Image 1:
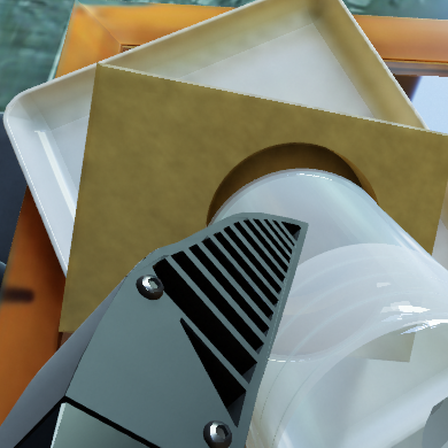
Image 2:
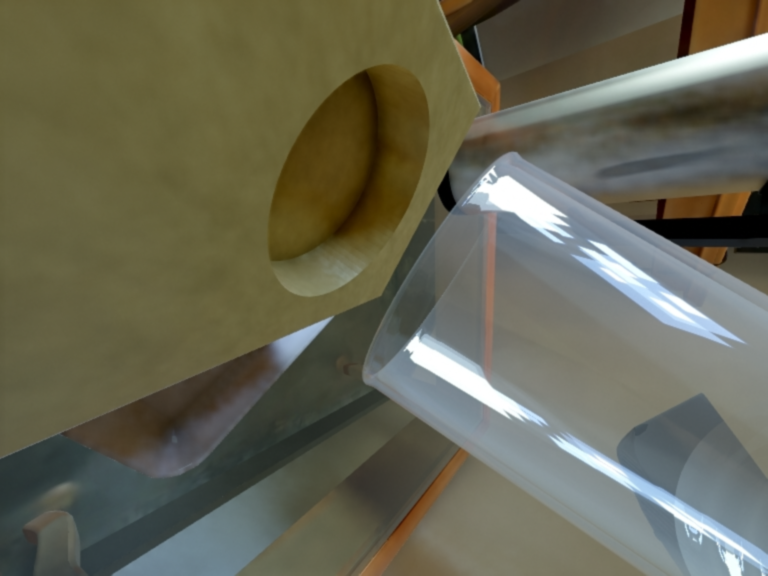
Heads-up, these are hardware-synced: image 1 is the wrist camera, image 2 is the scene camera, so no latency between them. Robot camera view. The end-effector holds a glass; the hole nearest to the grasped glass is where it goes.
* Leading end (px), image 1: (300, 266)
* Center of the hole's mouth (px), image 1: (296, 230)
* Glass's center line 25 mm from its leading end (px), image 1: (313, 288)
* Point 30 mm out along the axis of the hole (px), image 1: (308, 248)
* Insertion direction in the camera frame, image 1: [-0.25, -0.16, 0.95]
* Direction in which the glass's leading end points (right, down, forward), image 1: [-0.27, -0.15, 0.95]
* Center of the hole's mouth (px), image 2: (363, 202)
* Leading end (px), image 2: (439, 277)
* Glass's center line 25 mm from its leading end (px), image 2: (523, 330)
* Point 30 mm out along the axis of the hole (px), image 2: (447, 253)
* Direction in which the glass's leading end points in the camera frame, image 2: [-0.79, -0.54, 0.28]
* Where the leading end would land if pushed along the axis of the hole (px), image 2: (352, 221)
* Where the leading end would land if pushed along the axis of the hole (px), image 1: (288, 245)

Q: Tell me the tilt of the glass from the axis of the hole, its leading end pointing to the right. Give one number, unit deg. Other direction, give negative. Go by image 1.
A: -1.1

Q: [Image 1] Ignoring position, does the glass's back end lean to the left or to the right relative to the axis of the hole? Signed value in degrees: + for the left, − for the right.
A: -1.1

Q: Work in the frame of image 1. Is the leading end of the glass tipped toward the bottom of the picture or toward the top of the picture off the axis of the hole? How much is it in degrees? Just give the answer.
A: 0.3 degrees down

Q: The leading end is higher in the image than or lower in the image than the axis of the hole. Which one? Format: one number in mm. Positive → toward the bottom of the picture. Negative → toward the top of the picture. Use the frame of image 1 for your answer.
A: 5.8

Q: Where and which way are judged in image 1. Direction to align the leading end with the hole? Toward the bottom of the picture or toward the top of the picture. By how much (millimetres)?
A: 5.8 mm up
